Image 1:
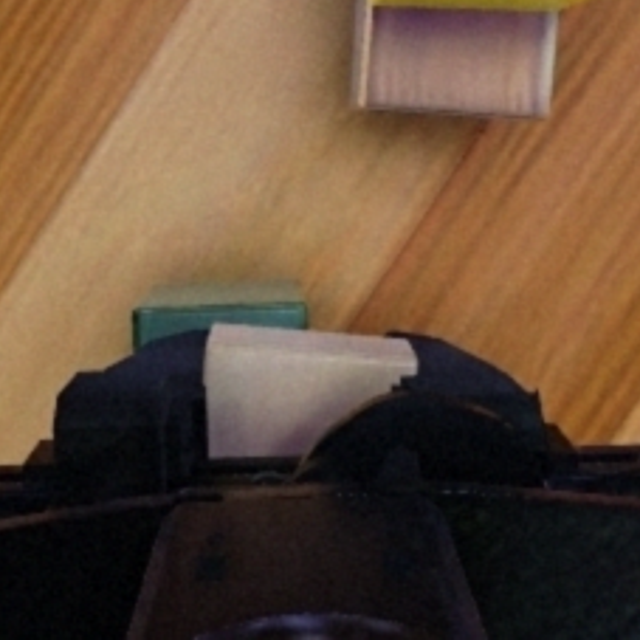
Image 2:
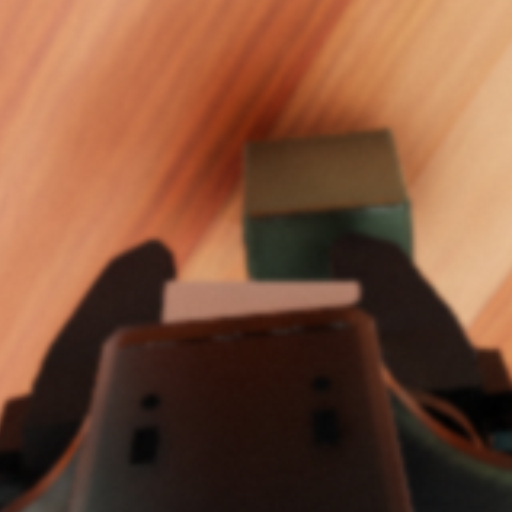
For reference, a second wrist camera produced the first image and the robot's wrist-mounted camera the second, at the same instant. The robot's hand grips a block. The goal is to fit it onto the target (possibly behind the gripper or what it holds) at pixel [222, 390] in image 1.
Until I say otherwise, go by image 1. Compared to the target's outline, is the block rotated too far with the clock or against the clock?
with
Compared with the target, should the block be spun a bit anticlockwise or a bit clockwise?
anticlockwise
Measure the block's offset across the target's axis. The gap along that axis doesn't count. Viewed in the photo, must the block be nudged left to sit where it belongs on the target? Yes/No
Yes
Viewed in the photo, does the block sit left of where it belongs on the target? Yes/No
No
